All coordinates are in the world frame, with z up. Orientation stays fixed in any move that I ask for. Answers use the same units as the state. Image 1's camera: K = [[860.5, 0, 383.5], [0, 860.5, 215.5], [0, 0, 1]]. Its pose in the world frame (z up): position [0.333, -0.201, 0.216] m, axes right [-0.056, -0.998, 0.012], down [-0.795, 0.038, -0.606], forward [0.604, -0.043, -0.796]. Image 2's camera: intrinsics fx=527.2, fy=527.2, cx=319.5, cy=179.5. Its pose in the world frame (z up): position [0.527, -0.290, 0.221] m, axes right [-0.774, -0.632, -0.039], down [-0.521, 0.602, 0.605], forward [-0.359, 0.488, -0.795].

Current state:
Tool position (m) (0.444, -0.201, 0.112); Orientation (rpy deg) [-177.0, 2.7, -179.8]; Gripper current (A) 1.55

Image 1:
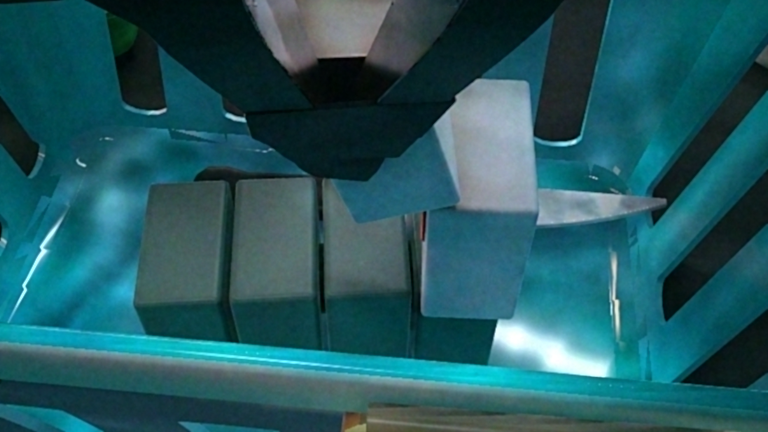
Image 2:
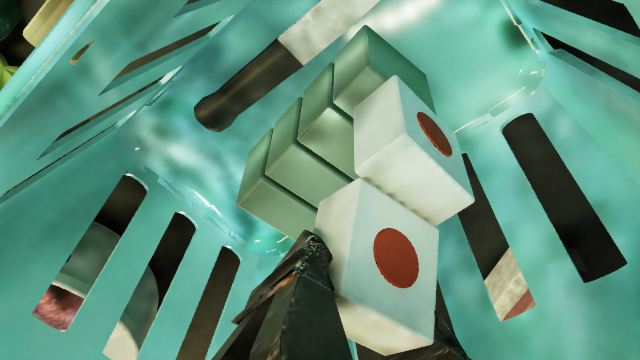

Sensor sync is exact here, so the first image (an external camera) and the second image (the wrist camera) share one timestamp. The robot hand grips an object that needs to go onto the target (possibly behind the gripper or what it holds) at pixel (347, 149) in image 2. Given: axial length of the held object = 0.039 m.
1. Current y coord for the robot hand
-0.201 m
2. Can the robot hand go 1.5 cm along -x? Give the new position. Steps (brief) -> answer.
Now at (0.444, -0.201, 0.112)
Move by (-0.015, 0.000, 0.000)
x: 0.444 - 0.015 = 0.429
y: -0.201 + 0.000 = -0.201
z: 0.112 + 0.000 = 0.112
So: (0.429, -0.201, 0.112)
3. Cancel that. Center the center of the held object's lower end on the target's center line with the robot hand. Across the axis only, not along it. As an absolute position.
(0.451, -0.194, 0.112)
